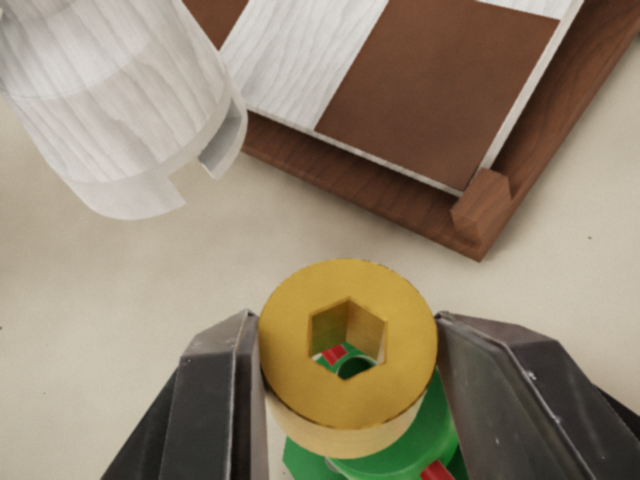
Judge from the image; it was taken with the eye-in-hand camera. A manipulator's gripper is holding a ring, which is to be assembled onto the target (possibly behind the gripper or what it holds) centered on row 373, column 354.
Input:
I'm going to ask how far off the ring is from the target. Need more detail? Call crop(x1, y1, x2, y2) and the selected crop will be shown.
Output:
crop(260, 250, 490, 480)
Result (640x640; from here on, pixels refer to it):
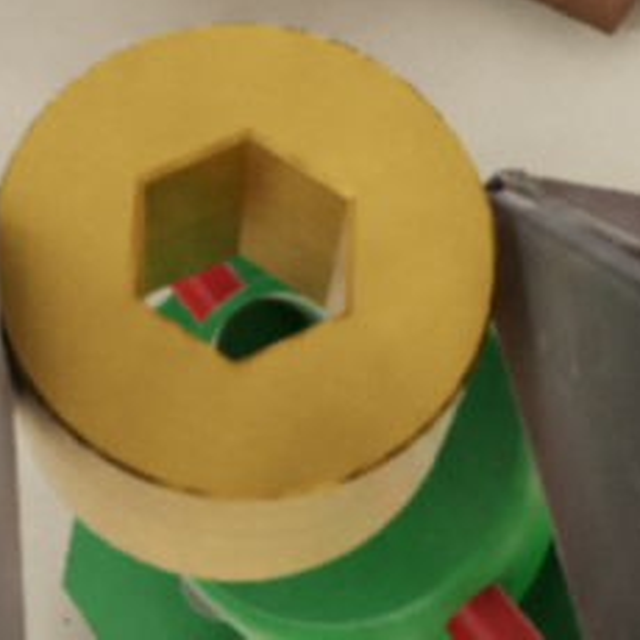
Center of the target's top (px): (262, 343)
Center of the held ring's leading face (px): (231, 355)
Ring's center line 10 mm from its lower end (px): (237, 293)
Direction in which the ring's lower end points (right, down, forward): [0.00, 0.51, 0.86]
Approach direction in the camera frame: [0.31, 0.52, 0.80]
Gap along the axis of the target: 5.4 mm
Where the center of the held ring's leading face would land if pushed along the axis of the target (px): (257, 386)
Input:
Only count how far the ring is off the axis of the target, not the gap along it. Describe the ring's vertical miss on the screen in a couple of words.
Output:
Too far down
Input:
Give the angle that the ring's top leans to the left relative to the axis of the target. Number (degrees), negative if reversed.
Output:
-18
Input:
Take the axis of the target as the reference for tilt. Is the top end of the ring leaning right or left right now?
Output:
Right
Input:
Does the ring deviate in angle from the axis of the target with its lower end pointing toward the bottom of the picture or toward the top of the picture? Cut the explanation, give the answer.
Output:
Up
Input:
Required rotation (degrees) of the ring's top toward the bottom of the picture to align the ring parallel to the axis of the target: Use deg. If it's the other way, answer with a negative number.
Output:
-3
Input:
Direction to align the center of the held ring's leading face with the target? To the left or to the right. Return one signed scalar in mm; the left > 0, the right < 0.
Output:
-0.4
